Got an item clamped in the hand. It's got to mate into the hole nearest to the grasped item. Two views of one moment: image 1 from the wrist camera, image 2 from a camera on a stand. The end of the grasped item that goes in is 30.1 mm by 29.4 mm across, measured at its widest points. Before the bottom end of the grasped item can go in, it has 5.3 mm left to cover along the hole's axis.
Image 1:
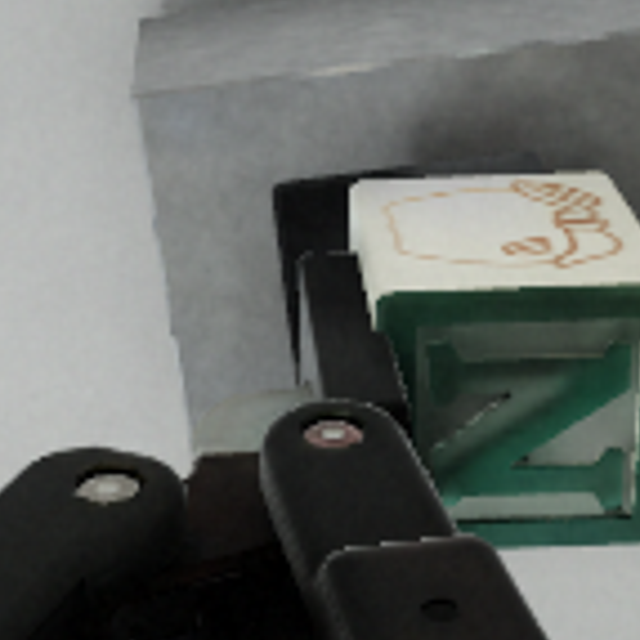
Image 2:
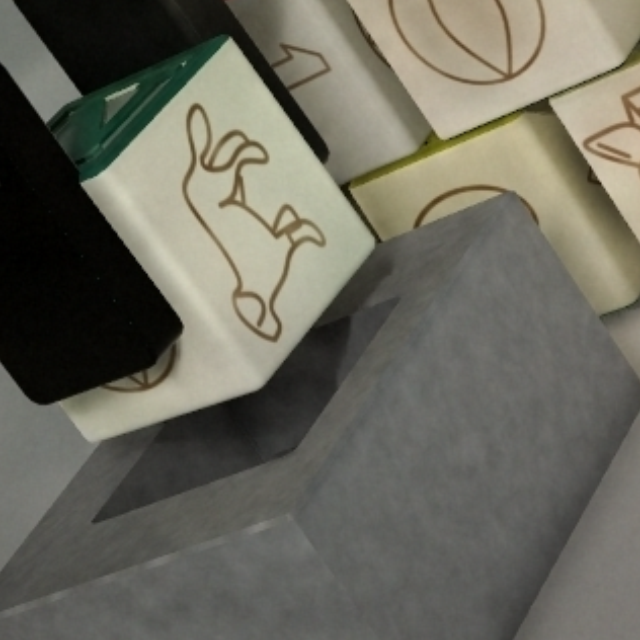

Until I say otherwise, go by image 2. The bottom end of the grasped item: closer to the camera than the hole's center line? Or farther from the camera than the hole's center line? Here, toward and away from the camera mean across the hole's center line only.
Farther
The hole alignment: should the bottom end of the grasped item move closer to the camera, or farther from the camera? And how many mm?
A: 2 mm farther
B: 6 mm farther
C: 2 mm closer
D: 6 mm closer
D
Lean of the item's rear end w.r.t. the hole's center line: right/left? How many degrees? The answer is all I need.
0°
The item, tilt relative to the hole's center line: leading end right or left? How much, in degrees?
0°
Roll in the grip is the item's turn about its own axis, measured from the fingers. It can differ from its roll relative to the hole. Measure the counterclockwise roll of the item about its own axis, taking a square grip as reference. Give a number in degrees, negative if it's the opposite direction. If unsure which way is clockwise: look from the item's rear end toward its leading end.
0
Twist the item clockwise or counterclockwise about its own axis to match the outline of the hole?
Counterclockwise
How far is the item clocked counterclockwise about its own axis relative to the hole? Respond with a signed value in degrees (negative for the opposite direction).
-5
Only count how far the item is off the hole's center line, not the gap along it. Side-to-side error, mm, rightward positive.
3 mm
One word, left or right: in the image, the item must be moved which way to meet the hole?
left
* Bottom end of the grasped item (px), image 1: (475, 292)
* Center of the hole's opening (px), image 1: (416, 289)
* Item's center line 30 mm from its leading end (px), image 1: (524, 425)
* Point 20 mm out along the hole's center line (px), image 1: (440, 370)
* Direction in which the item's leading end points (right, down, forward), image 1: [-0.03, -0.40, 0.92]
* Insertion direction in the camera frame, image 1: [-0.03, -0.40, 0.91]
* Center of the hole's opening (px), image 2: (246, 409)
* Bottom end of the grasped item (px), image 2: (235, 345)
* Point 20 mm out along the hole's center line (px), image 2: (148, 271)
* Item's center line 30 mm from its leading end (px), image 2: (87, 138)
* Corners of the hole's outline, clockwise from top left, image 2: (204, 371), (404, 293), (294, 452), (87, 526)
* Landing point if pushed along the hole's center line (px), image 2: (260, 381)
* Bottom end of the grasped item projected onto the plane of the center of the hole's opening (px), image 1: (468, 272)
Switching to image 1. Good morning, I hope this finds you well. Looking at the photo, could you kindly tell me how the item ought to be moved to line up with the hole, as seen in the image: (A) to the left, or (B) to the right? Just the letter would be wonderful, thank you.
A
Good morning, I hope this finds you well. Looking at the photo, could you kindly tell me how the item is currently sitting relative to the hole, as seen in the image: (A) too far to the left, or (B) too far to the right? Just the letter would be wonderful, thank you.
B
